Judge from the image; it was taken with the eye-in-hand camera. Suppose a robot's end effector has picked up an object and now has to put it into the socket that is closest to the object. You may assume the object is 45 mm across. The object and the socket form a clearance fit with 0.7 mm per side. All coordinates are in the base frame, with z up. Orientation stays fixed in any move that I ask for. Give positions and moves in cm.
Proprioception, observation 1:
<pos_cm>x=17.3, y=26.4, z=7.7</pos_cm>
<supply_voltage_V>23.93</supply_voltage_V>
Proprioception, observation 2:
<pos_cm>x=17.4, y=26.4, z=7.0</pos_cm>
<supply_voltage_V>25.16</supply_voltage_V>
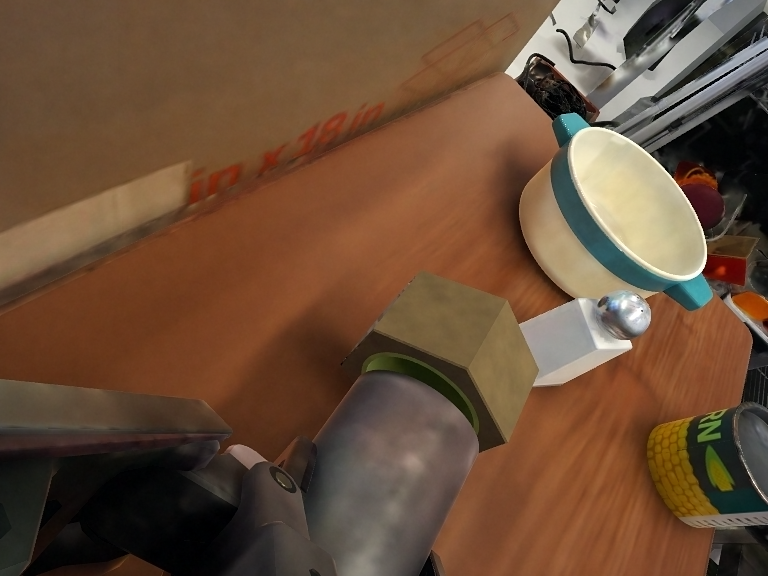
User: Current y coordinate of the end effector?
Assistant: 26.4 cm
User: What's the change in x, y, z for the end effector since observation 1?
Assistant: x=0.1, y=0.0, z=-0.7
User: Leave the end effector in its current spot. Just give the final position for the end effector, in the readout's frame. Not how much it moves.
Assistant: x=17.4, y=26.4, z=7.0
